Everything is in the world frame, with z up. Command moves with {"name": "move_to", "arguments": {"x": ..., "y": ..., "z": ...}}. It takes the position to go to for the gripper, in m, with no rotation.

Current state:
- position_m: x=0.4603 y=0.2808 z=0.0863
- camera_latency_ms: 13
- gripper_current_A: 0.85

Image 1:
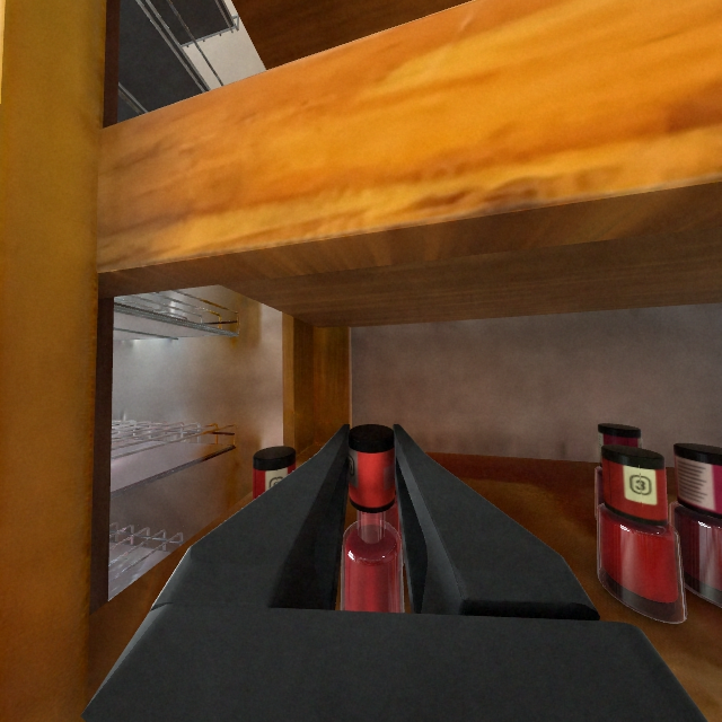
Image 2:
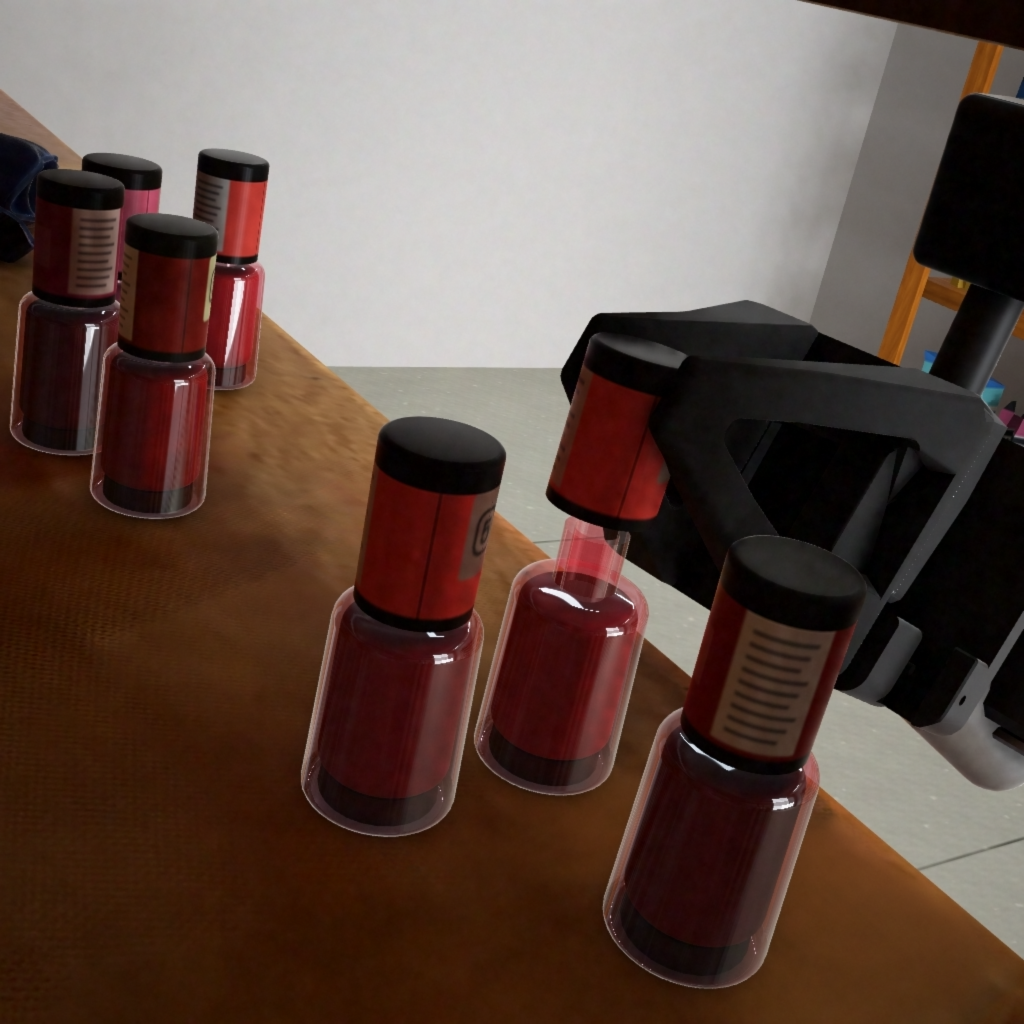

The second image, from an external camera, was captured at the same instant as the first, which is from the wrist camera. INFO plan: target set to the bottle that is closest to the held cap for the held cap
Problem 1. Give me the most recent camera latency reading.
13 ms
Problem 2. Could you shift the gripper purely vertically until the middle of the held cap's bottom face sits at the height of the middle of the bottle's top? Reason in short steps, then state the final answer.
Now at x=0.4603 y=0.2808 z=0.0863
Move by x=0.0000 y=0.0000 z=-0.0045
x: 0.4603 + 0.0000 = 0.4603
y: 0.2808 + 0.0000 = 0.2808
z: 0.0863 - 0.0045 = 0.0818
Answer: {"name": "move_to", "arguments": {"x": 0.4603, "y": 0.2808, "z": 0.0818}}
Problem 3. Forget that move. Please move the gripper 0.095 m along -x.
{"name": "move_to", "arguments": {"x": 0.3653, "y": 0.2808, "z": 0.0863}}
